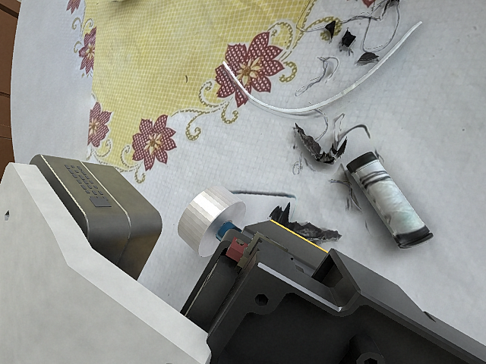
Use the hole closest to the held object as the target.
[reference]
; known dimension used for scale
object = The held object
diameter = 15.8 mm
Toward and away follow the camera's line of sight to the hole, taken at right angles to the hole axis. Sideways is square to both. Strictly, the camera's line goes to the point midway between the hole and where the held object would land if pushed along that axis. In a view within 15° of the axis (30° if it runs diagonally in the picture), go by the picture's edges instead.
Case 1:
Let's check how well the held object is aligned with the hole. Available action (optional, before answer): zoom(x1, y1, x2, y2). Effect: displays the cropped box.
zoom(170, 180, 270, 280)
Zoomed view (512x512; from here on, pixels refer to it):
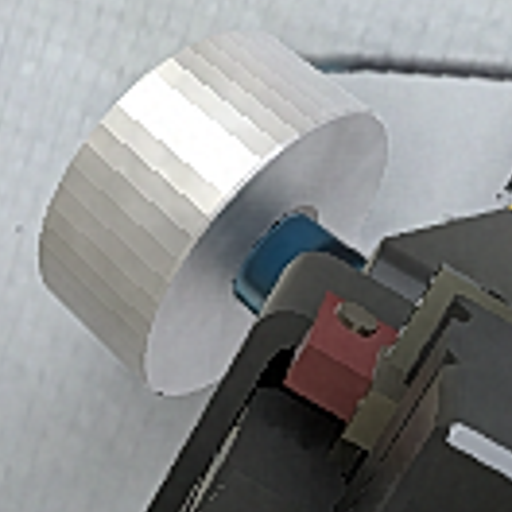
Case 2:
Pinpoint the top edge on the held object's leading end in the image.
(307, 214)
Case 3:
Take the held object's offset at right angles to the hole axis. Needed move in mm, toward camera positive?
-3.4 mm
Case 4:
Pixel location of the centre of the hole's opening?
(276, 255)
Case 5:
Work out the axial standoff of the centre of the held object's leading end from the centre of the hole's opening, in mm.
0.9
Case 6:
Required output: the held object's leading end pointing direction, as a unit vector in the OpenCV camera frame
[-0.74, -0.52, 0.43]
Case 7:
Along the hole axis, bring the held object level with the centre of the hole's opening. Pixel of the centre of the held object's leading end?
(267, 251)
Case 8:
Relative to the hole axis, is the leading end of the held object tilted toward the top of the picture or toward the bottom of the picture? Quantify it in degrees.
0.2 degrees up
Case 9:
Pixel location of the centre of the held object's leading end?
(272, 255)
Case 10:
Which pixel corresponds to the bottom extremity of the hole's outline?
(236, 303)
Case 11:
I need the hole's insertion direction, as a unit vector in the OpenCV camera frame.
[-0.75, -0.52, 0.42]
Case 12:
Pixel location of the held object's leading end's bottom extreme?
(236, 298)
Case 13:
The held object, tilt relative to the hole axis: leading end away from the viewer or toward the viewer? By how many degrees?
0.3 degrees away
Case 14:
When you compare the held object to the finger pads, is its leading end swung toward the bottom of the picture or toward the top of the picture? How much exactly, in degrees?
Unclear from this view: somewhere between 47.0 degrees up and 9.0 degrees down. I'd look again from closer, or from another side.
